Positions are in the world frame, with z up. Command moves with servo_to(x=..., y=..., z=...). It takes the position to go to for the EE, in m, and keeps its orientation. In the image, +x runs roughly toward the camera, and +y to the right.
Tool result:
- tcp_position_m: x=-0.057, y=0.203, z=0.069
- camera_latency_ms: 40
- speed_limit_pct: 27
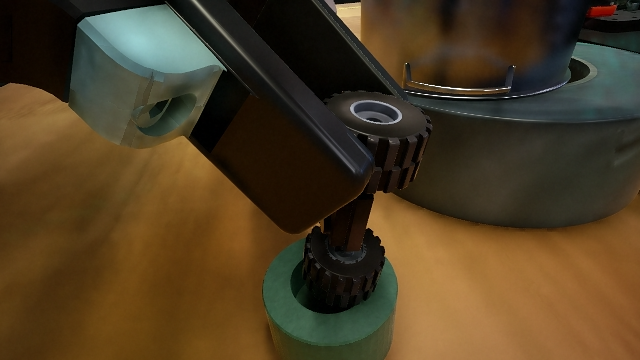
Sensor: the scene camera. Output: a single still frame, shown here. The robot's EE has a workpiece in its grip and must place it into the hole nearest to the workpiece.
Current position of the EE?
x=-0.057, y=0.203, z=0.069

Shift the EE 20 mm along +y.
servo_to(x=-0.057, y=0.223, z=0.069)

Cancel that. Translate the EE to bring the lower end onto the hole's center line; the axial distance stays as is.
servo_to(x=-0.057, y=0.200, z=0.069)
